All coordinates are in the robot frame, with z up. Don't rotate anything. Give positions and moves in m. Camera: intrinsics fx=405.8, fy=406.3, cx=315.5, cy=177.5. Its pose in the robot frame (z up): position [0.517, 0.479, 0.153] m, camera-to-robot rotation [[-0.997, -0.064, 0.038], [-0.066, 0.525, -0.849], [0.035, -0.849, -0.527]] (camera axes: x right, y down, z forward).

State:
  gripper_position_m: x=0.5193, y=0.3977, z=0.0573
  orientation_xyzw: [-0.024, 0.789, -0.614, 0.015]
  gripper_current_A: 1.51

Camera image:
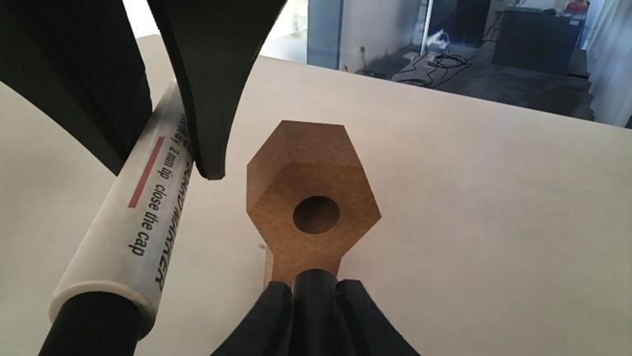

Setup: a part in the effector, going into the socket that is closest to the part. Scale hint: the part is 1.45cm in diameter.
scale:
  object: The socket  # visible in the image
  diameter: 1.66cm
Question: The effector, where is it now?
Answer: x=0.5193, y=0.3977, z=0.0573
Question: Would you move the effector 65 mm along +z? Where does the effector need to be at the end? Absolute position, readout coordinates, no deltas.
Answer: x=0.5193, y=0.3977, z=0.1223
